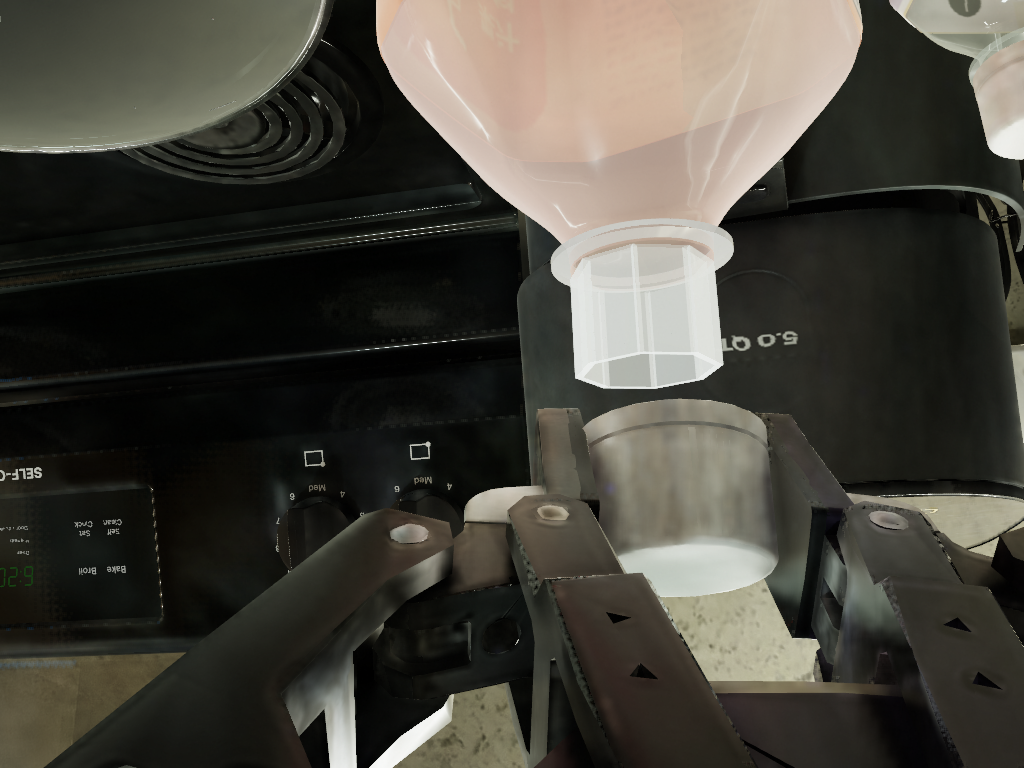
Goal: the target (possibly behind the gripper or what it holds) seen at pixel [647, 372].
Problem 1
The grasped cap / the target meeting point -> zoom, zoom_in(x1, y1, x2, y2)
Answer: zoom_in(460, 210, 890, 640)
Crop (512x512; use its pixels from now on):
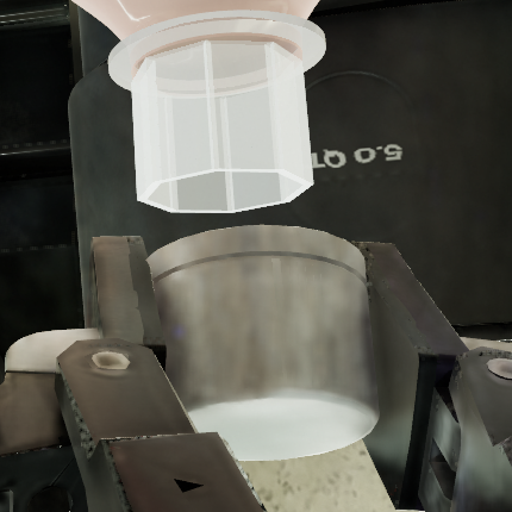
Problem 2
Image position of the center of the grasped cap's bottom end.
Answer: [248, 271]
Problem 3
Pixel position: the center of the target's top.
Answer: [222, 193]
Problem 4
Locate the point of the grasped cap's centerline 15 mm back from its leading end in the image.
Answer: [257, 371]
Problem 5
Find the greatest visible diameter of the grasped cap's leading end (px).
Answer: 228
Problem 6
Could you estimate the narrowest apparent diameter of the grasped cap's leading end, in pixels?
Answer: 94
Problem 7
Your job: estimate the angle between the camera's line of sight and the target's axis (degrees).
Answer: 75
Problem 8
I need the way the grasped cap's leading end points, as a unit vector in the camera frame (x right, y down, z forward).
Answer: [0.00, -0.88, 0.48]
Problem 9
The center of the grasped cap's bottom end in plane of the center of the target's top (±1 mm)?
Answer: no
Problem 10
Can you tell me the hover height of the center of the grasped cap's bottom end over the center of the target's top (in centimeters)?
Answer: 1.41
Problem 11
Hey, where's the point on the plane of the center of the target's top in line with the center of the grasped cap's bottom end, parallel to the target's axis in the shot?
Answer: [241, 176]
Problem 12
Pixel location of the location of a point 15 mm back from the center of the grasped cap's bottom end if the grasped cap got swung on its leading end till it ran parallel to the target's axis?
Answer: [257, 377]
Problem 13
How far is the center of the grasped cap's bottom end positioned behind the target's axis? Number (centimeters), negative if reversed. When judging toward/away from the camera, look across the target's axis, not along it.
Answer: -0.82
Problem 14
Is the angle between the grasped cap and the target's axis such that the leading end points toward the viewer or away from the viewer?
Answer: away
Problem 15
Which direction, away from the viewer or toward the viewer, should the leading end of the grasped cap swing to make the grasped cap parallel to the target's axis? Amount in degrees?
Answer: 13 degrees toward
